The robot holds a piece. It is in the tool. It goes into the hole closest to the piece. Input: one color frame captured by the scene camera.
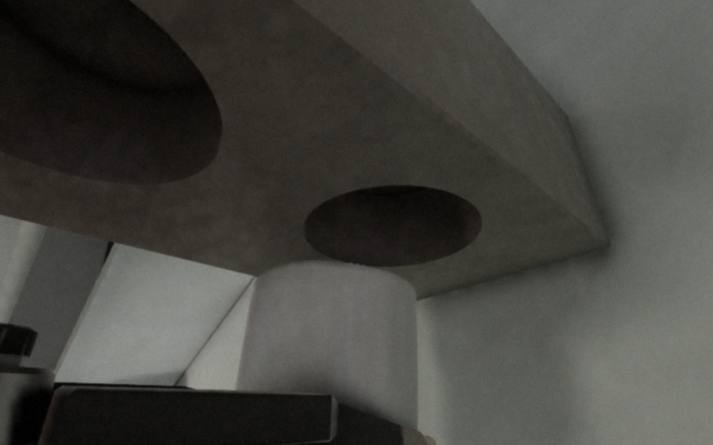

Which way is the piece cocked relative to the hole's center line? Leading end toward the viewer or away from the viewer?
toward

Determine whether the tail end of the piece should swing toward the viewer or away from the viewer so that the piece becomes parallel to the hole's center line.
toward

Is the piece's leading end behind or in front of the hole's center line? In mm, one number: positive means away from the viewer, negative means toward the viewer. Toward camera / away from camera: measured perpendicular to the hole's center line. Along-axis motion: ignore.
+10.3

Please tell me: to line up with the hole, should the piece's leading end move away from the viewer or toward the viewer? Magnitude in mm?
toward, 10.3 mm

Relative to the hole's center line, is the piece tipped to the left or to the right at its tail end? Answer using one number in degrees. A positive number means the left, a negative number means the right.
+3.4

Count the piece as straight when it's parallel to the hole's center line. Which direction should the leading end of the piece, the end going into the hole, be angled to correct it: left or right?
left
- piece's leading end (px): (336, 284)
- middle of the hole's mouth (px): (391, 234)
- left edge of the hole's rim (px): (303, 236)
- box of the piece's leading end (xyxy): [256, 256, 414, 303]
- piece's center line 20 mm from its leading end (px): (329, 371)
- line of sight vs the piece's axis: 73.8 degrees
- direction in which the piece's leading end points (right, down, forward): [0.06, -0.92, 0.38]
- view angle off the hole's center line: 63.7 degrees
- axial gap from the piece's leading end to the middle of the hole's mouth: 7.9 mm
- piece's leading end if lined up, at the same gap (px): (393, 267)
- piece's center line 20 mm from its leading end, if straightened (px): (335, 371)
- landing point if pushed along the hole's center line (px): (336, 254)
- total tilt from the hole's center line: 4.1 degrees
